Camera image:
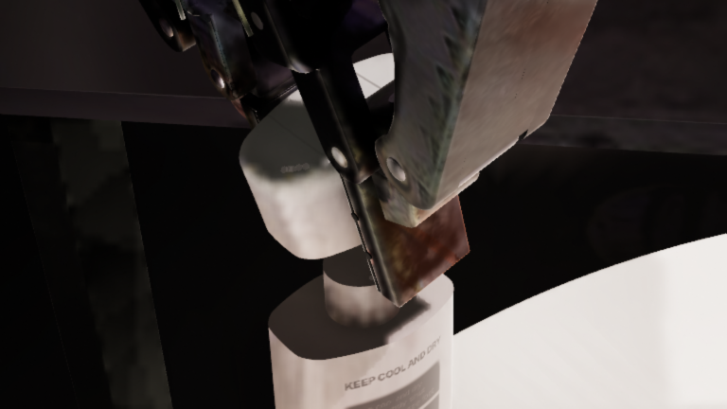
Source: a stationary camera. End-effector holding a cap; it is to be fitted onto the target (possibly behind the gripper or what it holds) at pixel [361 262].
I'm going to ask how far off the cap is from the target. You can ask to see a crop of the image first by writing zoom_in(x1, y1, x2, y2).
zoom_in(210, 70, 490, 350)
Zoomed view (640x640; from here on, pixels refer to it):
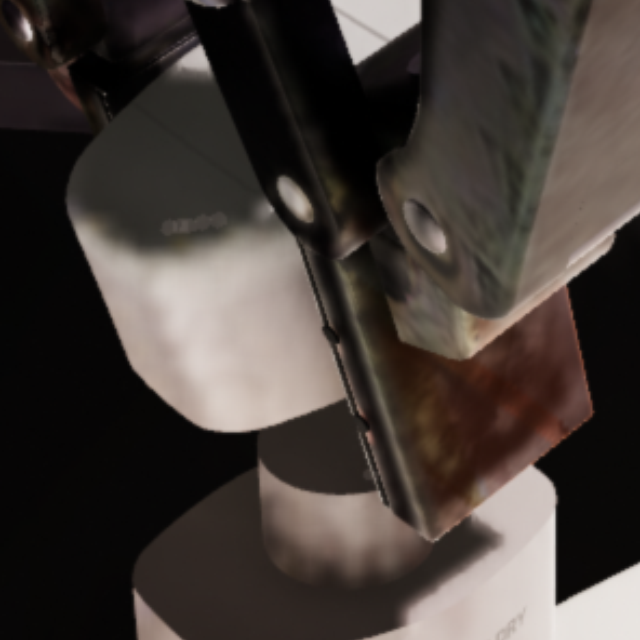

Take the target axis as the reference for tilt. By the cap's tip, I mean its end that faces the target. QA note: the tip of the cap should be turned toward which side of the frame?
Left

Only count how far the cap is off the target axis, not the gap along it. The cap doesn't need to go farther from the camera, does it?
No, it doesn't.

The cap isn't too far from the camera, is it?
Yes, it is.

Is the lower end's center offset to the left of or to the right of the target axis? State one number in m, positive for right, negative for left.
0.0011

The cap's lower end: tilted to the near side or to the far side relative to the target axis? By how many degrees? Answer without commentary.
11° to the far side

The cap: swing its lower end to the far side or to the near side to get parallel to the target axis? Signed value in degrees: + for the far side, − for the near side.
-11
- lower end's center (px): (351, 268)
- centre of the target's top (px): (346, 440)
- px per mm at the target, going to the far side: 5.8
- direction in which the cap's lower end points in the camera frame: [0.22, 0.72, 0.66]
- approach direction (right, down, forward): [0.03, 0.85, 0.52]
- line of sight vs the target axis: 55°
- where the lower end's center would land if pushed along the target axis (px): (356, 431)
